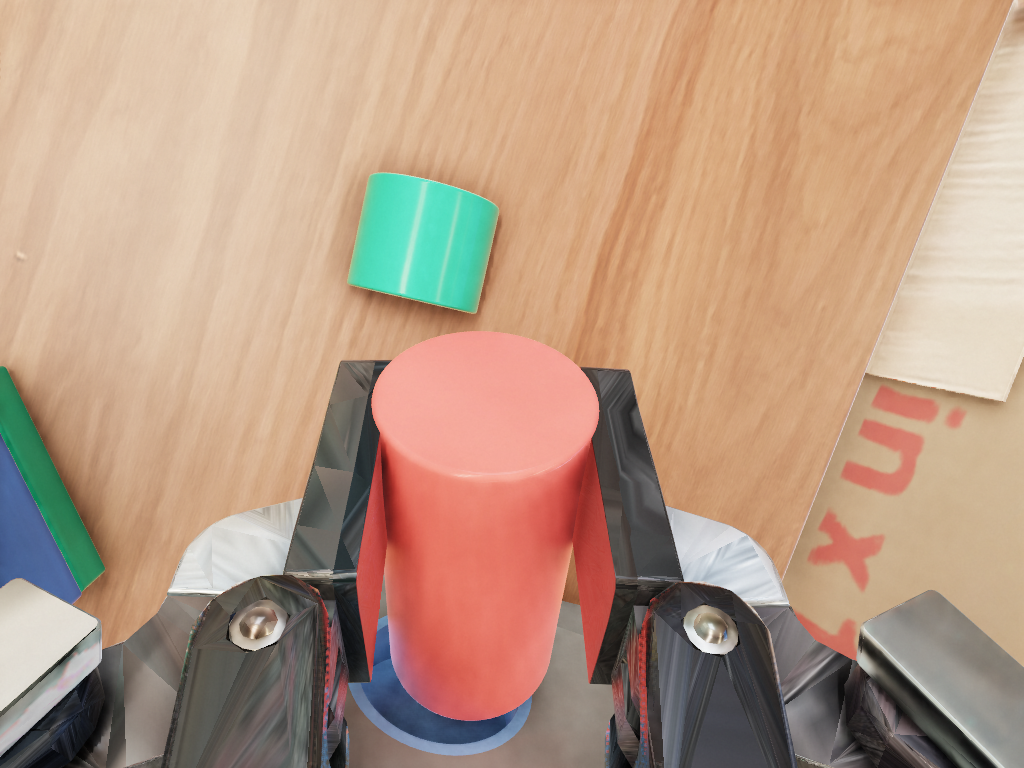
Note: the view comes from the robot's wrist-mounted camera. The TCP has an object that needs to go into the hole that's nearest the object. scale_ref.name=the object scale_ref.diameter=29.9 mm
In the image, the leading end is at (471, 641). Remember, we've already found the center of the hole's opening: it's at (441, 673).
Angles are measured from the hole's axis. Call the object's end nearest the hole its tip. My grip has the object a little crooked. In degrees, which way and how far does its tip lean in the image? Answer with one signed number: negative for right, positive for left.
-7.8°

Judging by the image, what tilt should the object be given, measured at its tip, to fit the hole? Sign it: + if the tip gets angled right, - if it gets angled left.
-7.8°

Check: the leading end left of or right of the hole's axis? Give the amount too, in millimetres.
Right, 4 mm

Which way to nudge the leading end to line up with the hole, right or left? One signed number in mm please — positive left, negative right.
4
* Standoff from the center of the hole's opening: 7 mm
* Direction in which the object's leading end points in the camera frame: [-0.07, 0.77, 0.63]
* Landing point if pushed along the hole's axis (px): (462, 671)
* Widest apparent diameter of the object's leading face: 160 px
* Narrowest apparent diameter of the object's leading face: 148 px

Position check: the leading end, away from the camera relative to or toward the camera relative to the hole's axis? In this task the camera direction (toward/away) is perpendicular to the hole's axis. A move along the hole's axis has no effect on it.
Away

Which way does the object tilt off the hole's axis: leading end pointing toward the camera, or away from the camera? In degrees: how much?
Away, 20.9°

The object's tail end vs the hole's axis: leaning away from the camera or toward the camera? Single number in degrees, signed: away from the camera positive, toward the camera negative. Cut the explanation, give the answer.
-20.9
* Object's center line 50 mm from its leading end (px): (483, 452)
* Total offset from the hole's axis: 4 mm
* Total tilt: 22.2°
